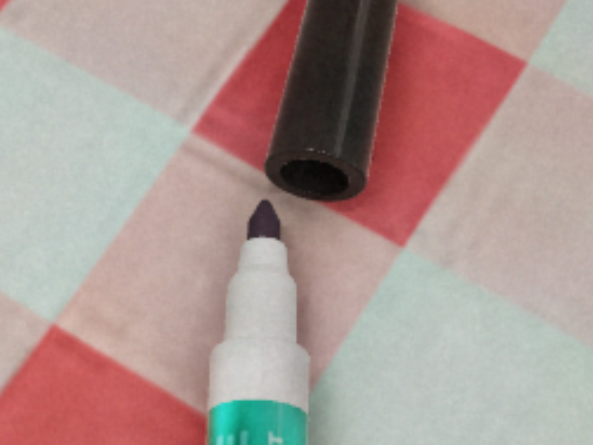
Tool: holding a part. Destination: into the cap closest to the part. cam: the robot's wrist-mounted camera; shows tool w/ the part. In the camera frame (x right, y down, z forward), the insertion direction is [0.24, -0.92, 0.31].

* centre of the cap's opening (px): (314, 177)
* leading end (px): (265, 200)
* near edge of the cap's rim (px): (318, 161)
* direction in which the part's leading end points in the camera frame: [0.08, -0.92, 0.38]
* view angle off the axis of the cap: 62°
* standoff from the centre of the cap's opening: 5.4 mm
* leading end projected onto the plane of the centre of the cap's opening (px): (272, 170)
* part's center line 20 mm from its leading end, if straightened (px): (238, 316)
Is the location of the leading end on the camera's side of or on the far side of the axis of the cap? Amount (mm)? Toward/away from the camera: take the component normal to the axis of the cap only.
0.7 mm to the far side
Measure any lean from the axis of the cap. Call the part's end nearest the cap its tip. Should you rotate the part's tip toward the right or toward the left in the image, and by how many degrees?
Toward the right, 10°
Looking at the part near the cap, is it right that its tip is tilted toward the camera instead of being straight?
No
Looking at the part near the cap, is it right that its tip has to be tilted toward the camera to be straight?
Yes
